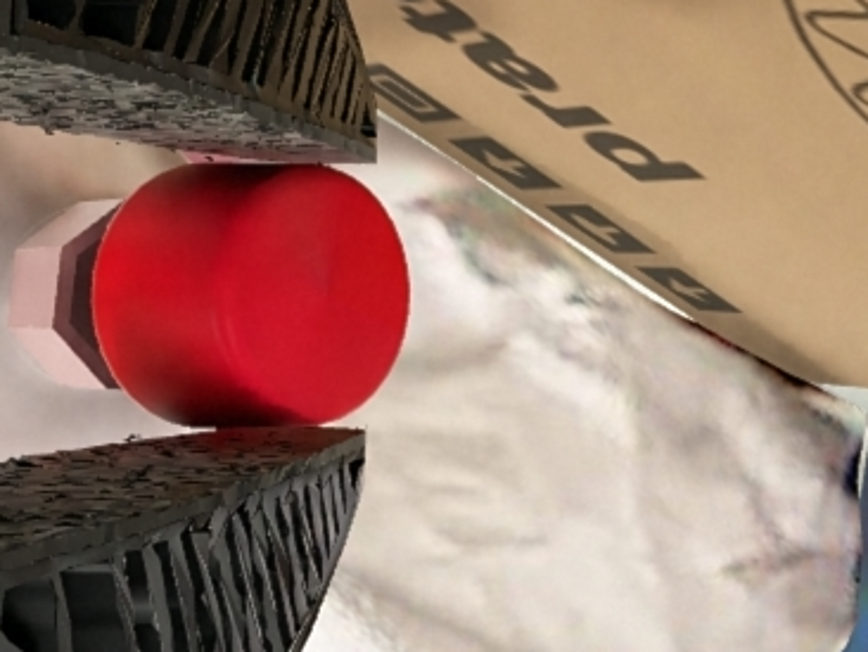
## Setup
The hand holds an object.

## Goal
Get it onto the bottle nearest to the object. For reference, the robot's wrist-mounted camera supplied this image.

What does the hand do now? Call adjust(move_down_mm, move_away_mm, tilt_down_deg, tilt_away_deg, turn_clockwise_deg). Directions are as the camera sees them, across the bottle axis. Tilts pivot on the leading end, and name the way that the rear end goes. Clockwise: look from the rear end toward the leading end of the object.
adjust(0.0, -0.3, 1, -22, 0)

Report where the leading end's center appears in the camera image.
(193, 295)

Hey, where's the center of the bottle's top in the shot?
(158, 295)

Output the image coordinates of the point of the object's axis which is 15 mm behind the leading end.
(322, 294)

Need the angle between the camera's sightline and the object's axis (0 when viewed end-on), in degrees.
44°

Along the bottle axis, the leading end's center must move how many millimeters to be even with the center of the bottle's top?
7.3 mm

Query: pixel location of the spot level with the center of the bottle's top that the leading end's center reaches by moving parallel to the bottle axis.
(161, 294)

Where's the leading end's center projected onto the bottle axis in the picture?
(190, 295)
